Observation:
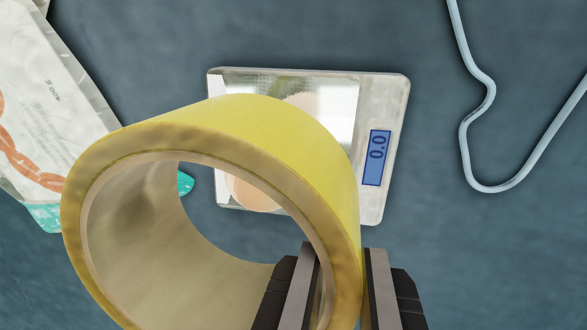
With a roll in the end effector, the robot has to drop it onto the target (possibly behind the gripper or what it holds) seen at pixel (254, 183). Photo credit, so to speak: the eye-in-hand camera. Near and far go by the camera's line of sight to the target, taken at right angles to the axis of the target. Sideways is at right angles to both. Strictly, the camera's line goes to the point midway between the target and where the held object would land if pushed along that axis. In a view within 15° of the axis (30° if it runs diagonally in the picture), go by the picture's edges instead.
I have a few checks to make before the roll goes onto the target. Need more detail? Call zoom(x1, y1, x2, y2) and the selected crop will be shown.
zoom(130, 30, 430, 330)
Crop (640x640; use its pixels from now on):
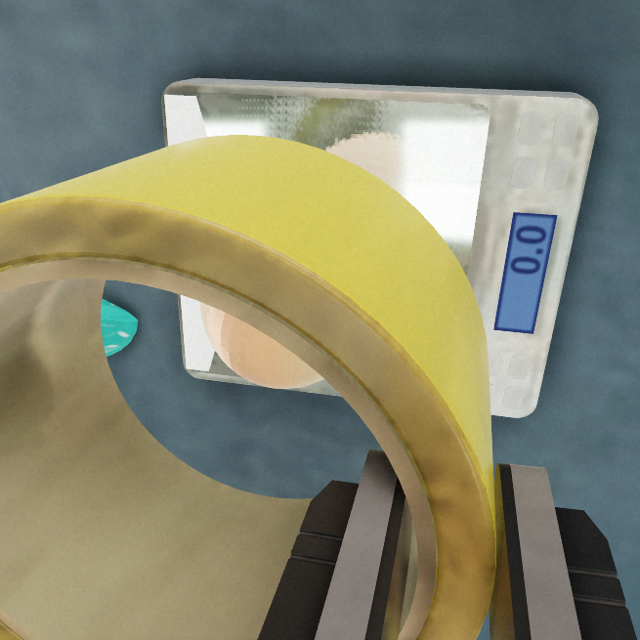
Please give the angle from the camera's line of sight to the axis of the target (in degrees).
33
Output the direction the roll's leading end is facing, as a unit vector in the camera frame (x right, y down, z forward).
[0.19, -0.38, 0.90]
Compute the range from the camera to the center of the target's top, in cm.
14.3 cm
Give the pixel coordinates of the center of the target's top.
x=266, y=326
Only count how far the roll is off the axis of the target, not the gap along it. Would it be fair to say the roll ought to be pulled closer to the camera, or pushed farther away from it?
pulled
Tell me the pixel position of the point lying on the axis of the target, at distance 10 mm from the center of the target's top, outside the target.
x=252, y=346
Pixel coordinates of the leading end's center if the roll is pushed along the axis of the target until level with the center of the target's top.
x=272, y=341
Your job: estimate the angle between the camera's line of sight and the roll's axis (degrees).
35
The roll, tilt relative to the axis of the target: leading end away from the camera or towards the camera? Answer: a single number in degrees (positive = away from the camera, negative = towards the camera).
1
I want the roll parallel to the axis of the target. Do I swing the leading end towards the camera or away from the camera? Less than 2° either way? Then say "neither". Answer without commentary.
neither
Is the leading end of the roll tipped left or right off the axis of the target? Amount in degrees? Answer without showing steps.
1° right
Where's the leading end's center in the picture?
x=261, y=359
